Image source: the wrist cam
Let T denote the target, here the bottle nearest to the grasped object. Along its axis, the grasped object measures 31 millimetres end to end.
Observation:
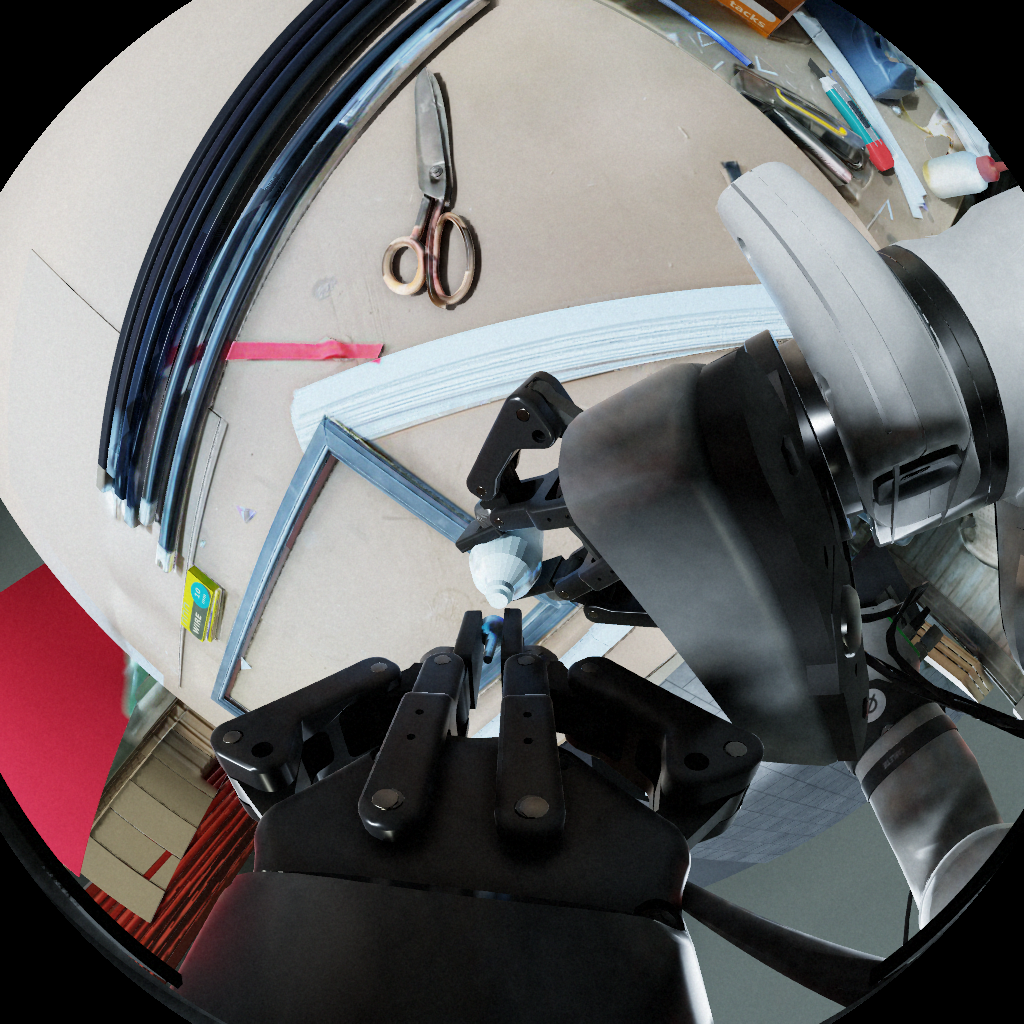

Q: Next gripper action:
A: Swing the grasped object's tail end 22 deg further from the camera, pivoting on its leading end. Move the grasped object 5.5 mm further from the camera. Then slide it straight on.
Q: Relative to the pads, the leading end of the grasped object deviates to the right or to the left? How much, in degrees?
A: 1 deg right
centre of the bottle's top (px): [498, 601]
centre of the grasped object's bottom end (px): [493, 630]
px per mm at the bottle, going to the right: 2.1
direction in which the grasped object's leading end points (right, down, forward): [0.04, -0.02, 1.00]
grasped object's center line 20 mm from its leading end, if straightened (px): [488, 664]
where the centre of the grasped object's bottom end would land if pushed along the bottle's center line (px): [499, 591]
